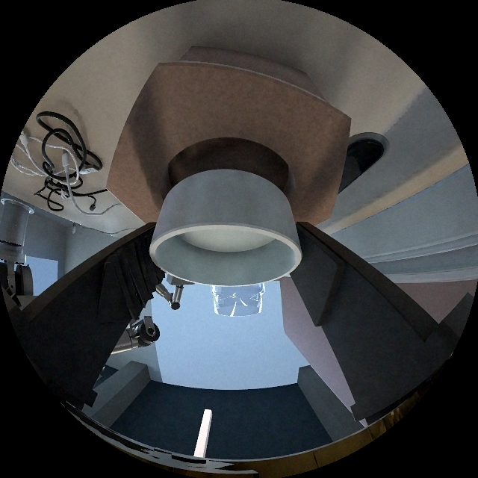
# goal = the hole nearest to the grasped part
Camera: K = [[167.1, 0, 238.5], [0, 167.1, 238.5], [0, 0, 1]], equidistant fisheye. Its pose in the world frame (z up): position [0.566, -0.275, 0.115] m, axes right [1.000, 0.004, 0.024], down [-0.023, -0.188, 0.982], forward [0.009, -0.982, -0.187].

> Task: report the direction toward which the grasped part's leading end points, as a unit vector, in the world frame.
[0.02, -0.34, -0.94]

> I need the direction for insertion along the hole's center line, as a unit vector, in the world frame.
[0.00, -0.32, -0.95]

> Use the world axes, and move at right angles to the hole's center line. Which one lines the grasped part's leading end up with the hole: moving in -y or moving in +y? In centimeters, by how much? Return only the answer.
+y, 0.7 cm

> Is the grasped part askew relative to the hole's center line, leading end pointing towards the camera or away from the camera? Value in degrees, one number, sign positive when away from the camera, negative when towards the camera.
1

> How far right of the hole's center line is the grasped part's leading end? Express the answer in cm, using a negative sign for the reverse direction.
0.0

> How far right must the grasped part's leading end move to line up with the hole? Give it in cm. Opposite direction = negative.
0.0

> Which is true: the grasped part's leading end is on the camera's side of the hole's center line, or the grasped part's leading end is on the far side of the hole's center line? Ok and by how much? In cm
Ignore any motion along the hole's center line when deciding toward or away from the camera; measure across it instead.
far side, 0.8 cm

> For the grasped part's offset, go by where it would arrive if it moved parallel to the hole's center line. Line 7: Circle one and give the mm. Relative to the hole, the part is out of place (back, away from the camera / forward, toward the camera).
Back, away from the camera, 8 mm

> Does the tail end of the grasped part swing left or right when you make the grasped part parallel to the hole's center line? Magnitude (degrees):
right, 1 degree

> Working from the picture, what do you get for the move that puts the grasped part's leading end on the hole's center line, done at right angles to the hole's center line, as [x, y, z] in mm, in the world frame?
[0.9, 7.1, -2.4]

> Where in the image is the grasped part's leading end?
(226, 220)

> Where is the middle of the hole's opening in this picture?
(227, 199)

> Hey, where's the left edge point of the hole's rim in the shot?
(162, 200)

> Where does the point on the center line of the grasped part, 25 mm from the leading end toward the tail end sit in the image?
(224, 263)

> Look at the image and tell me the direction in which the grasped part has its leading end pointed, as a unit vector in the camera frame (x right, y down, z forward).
[-0.01, -0.86, 0.51]

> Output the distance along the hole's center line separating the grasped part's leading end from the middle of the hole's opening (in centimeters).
0.8 cm

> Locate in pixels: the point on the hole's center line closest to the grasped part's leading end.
(227, 211)

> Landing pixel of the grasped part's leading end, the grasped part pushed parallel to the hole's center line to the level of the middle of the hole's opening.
(226, 208)

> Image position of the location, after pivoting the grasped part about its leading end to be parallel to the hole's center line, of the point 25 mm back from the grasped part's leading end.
(225, 264)
